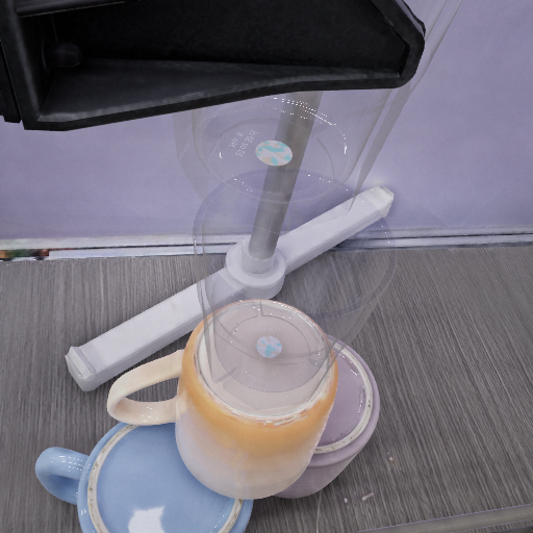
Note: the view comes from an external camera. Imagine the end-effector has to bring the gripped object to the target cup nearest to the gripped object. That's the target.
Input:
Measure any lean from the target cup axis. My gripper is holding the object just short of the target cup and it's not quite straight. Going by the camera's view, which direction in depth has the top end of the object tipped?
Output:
Toward the camera

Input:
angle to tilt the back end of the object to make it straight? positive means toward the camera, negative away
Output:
-3°

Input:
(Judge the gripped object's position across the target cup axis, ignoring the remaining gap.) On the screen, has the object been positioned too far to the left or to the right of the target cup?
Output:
It has been positioned too far to the left.
